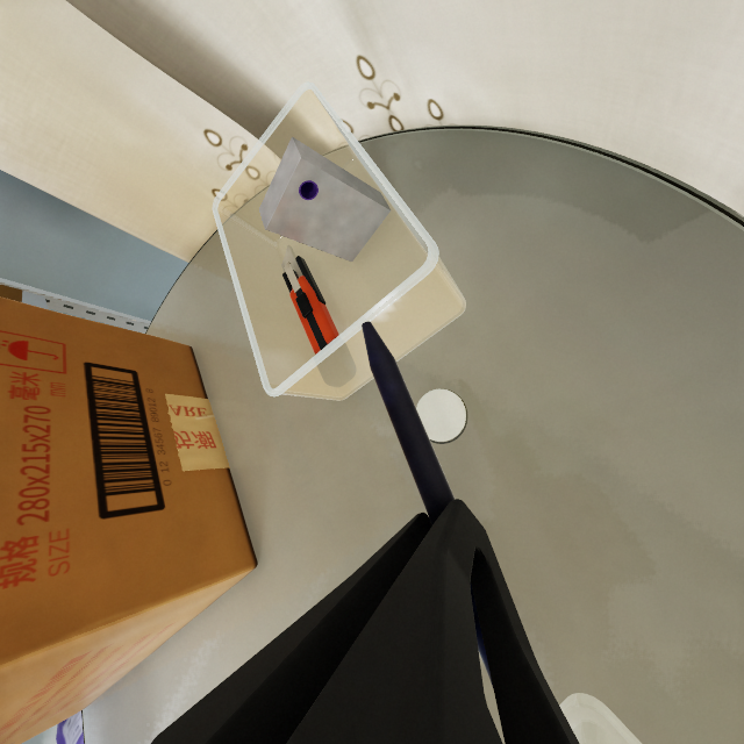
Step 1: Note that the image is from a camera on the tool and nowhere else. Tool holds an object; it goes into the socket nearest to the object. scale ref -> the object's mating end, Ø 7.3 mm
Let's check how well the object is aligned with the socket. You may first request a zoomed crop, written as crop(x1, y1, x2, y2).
crop(130, 150, 420, 440)
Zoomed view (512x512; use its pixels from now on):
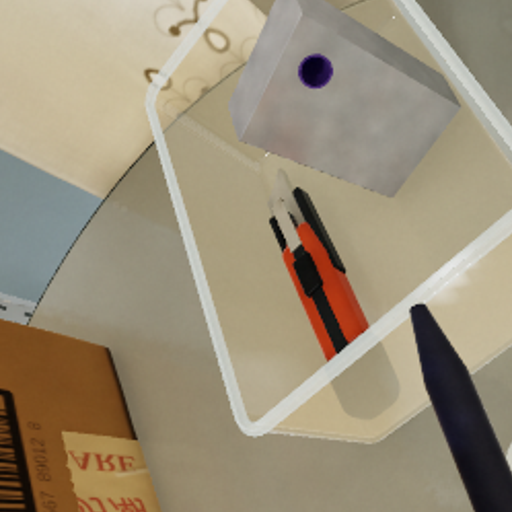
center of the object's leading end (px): [416, 304]
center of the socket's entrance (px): [315, 71]
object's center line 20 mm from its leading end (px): [448, 382]

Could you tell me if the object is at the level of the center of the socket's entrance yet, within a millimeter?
no
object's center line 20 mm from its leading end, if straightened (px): [447, 378]
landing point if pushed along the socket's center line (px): [313, 64]

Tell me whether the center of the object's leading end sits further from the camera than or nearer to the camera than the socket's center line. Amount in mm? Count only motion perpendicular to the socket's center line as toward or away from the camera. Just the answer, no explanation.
nearer, 2.3 mm

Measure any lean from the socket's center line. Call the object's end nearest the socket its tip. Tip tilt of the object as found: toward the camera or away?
As found, the tip is tilted 5° toward the camera.
